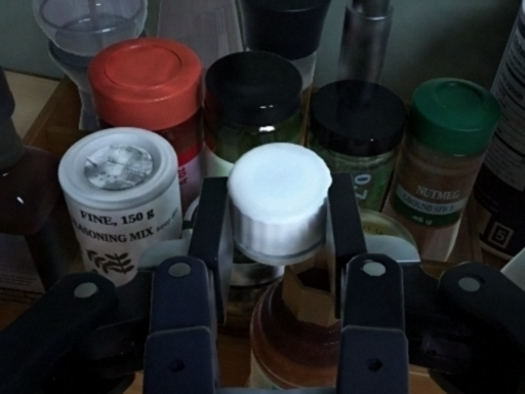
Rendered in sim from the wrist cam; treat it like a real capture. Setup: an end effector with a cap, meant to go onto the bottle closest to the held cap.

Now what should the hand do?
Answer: Tilt the cap's top 3 deg to the right and 7 deg away from the viewer, pivoting on its leading end. Move the cap 1.45 cm to the right. Then guide it straight on.
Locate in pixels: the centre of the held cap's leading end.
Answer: (280, 221)
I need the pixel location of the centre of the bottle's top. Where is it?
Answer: (324, 262)
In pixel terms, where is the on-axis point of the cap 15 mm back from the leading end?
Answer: (279, 189)
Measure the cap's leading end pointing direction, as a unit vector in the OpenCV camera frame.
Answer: [0.04, 0.61, 0.79]
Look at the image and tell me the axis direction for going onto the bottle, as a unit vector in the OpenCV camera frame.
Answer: [-0.03, 0.69, 0.72]
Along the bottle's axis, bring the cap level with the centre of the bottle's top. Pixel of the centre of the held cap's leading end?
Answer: (277, 257)
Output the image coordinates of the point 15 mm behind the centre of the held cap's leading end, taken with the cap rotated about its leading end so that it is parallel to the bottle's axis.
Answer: (282, 184)
